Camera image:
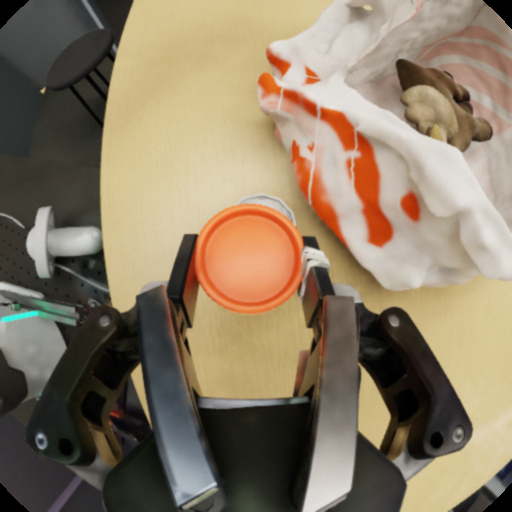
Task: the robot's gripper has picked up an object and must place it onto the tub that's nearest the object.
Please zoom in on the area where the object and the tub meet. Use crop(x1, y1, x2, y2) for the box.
crop(110, 100, 350, 340)
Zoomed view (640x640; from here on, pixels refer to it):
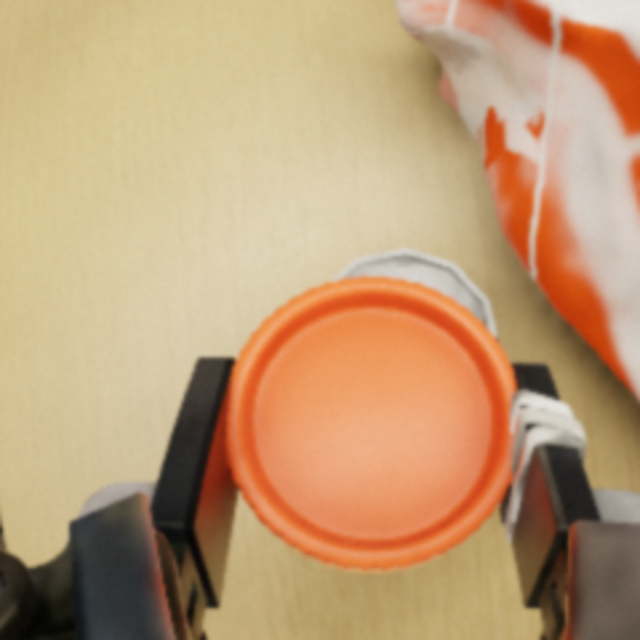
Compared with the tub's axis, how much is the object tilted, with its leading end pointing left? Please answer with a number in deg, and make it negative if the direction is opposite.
2
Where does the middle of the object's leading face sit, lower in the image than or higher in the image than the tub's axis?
lower
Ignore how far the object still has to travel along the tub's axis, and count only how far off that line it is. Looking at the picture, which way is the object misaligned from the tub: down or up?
Down
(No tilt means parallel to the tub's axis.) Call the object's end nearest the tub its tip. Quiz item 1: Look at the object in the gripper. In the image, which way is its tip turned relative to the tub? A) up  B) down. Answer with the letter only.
B
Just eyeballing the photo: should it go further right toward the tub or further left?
It should go further right.
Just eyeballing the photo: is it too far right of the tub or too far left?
It's too far left.
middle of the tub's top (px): (402, 344)
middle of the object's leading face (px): (372, 427)
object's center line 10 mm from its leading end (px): (374, 412)
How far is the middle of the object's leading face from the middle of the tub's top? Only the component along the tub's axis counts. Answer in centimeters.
Hard to tell from nearly end-on: about 1.70 to 3.30 cm. A look from the side would help.
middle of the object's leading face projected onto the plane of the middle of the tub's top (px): (374, 426)
